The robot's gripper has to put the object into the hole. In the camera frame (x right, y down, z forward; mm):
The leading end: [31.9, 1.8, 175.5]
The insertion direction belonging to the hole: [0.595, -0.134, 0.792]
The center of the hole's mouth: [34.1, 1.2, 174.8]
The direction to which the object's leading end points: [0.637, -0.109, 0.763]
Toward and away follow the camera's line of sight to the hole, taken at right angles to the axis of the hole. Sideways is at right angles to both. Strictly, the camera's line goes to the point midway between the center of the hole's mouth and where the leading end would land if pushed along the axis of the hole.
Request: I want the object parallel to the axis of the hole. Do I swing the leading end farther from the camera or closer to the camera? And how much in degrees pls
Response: farther, 2°
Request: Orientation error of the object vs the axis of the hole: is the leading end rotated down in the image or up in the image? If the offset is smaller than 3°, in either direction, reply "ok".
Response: ok
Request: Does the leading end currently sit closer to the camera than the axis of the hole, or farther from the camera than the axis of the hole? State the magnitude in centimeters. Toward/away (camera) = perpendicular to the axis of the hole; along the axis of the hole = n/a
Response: farther, 0.2 cm
